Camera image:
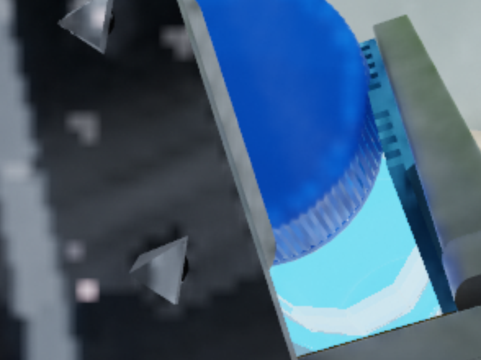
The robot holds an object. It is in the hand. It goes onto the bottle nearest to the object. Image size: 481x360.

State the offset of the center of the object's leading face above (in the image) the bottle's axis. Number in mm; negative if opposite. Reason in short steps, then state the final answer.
Lower end at (255, 137), bottle at (322, 208)
Gap along the axis ≈ 20.9 mm
Pushed straight on, it lands at (284, 175)
Its miss has a component of 35.8 px up in the image
Scale that way ≈ 5.76 px/mm
Offset = 35.8 / 5.76 = 6.2 mm
Final answer: 6.2
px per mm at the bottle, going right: 5.8
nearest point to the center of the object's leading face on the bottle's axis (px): (297, 172)
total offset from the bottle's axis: 8.8 mm
